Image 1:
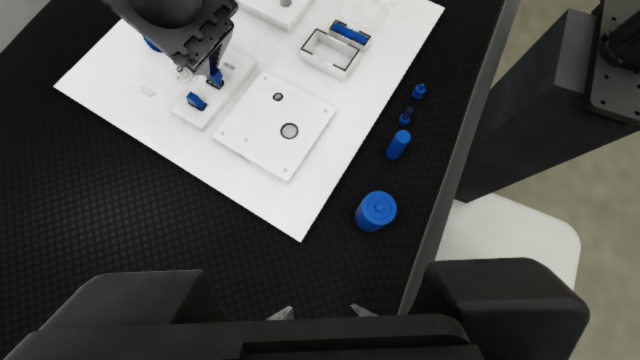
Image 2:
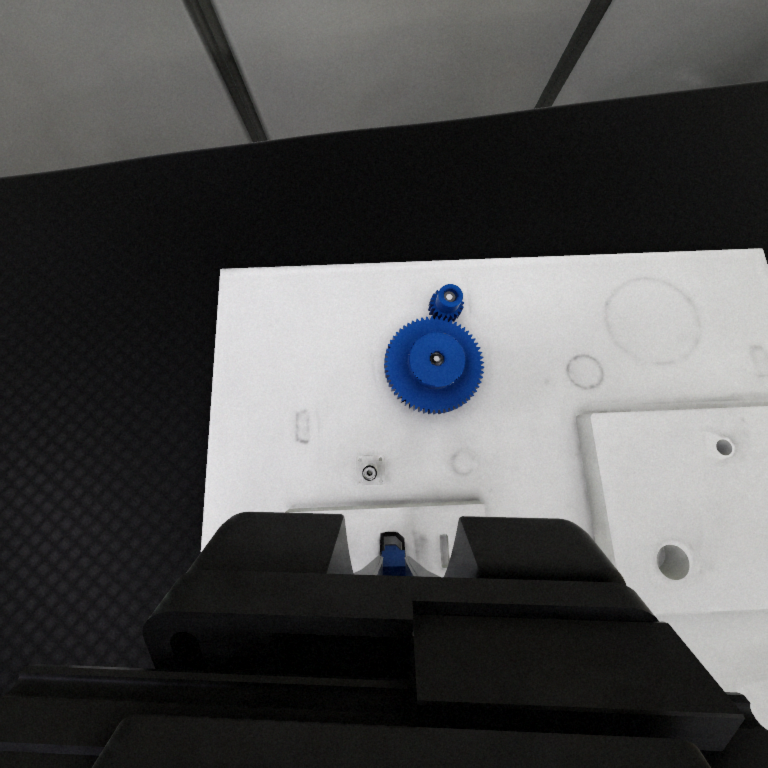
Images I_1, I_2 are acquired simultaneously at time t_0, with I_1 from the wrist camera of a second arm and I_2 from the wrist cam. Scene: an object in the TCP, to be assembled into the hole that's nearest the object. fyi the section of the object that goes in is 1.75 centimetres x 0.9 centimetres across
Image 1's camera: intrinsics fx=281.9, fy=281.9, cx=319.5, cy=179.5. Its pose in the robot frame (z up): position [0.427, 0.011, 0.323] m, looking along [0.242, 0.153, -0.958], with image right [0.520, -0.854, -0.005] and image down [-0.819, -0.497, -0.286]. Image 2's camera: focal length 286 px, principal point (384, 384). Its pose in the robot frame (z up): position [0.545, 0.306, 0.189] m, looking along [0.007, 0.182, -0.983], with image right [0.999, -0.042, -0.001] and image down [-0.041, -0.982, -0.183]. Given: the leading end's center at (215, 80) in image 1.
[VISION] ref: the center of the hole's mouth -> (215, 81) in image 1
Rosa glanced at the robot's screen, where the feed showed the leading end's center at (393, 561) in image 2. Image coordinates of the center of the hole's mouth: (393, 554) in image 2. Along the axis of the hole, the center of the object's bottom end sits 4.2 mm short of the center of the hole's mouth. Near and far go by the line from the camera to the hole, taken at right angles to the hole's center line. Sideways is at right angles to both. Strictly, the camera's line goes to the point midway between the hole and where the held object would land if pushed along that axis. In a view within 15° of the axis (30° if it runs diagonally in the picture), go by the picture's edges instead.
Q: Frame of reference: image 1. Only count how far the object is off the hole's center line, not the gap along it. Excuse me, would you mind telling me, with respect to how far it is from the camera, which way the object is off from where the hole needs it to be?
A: Too near the camera

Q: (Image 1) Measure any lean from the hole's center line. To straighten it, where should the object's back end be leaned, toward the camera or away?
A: It should be leaned away from the camera.

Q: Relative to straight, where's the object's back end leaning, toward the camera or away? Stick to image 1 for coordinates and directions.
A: It's leaning toward the camera.

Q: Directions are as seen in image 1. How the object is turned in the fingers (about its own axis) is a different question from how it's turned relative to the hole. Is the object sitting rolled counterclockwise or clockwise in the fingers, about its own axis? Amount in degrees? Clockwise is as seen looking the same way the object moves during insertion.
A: 2° counterclockwise

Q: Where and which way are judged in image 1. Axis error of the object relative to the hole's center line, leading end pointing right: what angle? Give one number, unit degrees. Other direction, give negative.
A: -1

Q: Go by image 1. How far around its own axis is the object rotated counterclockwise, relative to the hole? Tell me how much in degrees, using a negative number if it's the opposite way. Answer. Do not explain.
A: -1

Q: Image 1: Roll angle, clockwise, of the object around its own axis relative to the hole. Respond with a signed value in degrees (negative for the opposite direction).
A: 1
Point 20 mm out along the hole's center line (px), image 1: (209, 71)
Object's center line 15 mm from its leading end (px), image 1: (212, 73)
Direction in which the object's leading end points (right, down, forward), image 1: [-0.06, 0.21, 0.98]
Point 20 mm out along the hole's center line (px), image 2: (394, 570)
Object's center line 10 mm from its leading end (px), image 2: (393, 571)
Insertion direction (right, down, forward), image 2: [0.00, 0.18, 0.98]
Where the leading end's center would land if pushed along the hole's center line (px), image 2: (393, 557)
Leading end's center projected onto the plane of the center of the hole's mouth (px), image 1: (216, 82)
